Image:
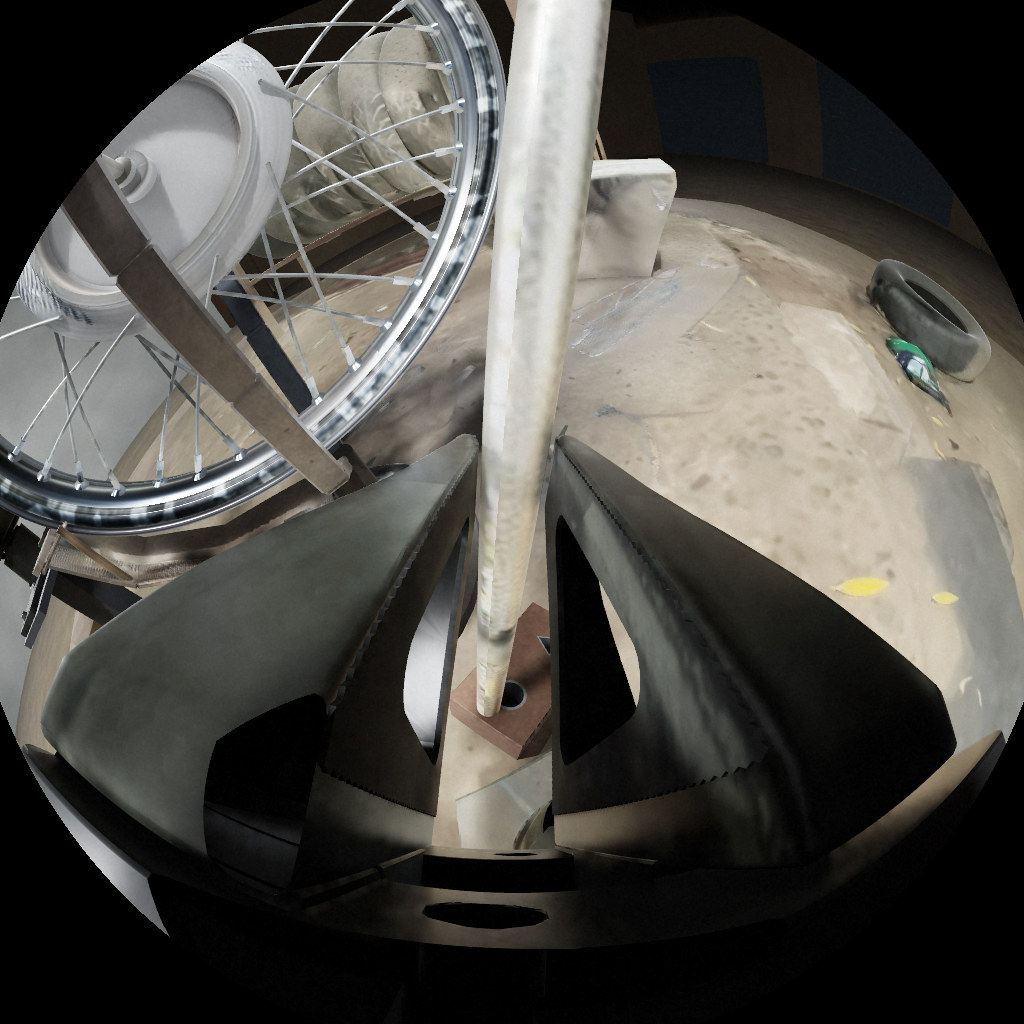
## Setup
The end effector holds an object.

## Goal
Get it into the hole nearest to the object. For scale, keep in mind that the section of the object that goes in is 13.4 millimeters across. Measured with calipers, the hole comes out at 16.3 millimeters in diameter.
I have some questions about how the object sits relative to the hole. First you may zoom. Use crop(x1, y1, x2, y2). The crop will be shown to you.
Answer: crop(440, 650, 550, 760)
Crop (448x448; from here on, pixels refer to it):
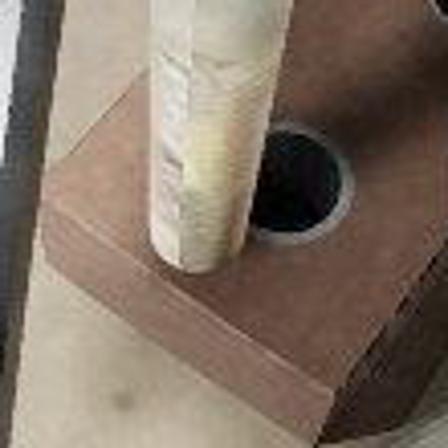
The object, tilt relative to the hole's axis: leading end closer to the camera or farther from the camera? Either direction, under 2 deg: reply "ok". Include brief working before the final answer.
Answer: Leading end at (197, 228)
50 mm back along its center line: (212, 108)
If it were straight, that would be at (212, 74)
The difference has a component of 33.2 px closer to the camera
At about 7.74 px/mm, that's 33.2 / 7.74 = 4.3 mm
Its tail end leans asin(4.3 / 50) = 5° that way, so its leading end points farther from the camera
Answer: farther
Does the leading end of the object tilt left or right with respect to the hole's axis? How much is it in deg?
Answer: left, 1 deg
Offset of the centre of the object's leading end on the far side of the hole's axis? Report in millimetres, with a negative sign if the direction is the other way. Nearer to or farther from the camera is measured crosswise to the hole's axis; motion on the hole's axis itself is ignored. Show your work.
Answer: Leading end at (197, 228), hole at (284, 181)
Gap along the axis ≈ 0.6 mm
Pushed straight in, it lands at (197, 229)
Its miss has a component of 60.3 px closer to the camera
Scale that way ≈ 6.26 px/mm
Offset = 60.3 / 6.26 = 9.6 mm
Answer: -9.6
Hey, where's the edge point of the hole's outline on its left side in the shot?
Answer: (227, 173)
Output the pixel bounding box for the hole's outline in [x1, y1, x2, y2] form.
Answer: [227, 132, 340, 232]
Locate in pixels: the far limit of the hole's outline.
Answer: (291, 131)
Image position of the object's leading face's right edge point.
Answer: (245, 235)
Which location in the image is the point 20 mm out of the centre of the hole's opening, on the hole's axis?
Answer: (296, 125)
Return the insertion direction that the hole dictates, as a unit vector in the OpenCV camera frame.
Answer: [-0.08, 0.77, 0.63]
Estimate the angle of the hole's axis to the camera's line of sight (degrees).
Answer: 23 deg
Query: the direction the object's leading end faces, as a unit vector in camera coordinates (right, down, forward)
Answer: [-0.09, 0.71, 0.70]
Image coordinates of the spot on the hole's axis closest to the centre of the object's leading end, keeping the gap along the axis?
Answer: (284, 180)
